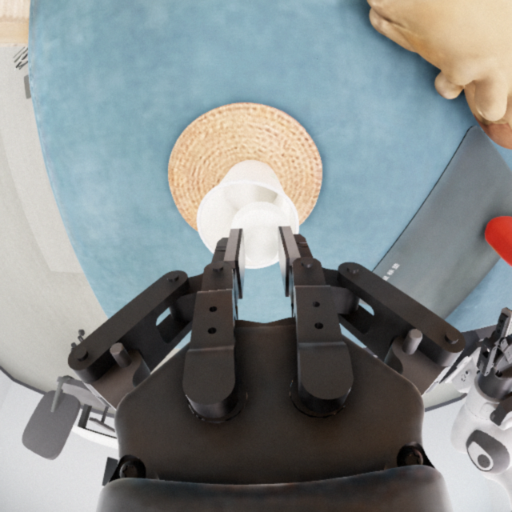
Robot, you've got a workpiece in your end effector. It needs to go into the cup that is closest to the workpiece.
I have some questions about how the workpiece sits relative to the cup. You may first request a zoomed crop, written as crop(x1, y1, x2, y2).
crop(170, 100, 370, 300)
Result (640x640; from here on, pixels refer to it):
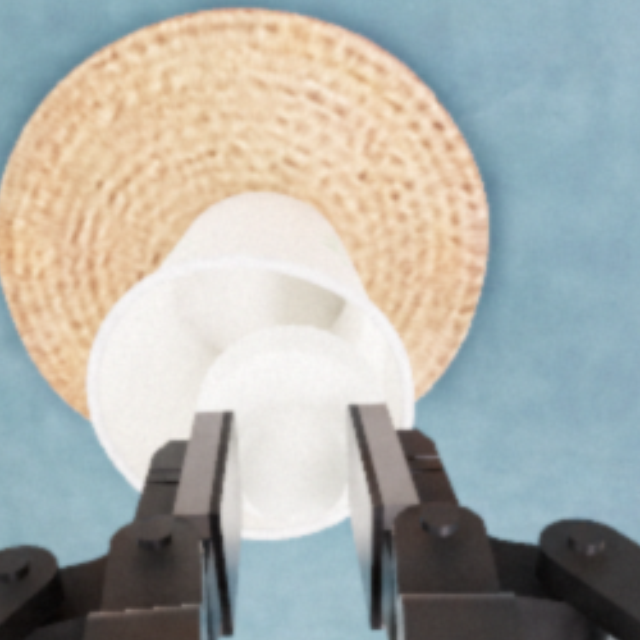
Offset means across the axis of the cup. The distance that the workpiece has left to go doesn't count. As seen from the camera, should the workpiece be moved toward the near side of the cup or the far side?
far
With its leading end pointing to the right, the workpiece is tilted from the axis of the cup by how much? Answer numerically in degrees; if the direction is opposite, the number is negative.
0
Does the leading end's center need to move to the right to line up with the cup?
no
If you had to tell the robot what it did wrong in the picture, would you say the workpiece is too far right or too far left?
I'd say it's too far right.
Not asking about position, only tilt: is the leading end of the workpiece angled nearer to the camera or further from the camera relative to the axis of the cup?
further
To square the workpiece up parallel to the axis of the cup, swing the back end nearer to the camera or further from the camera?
further
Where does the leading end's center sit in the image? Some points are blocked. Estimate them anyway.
(291, 412)
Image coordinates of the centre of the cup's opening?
(248, 412)
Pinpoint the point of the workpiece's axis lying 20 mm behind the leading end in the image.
(293, 457)
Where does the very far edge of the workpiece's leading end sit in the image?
(288, 493)
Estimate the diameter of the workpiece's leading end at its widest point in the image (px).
186
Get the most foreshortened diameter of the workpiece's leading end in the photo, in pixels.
169
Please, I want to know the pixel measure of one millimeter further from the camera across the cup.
3.9
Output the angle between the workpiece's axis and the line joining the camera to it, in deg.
24
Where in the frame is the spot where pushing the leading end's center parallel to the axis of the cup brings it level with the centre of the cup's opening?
(290, 392)
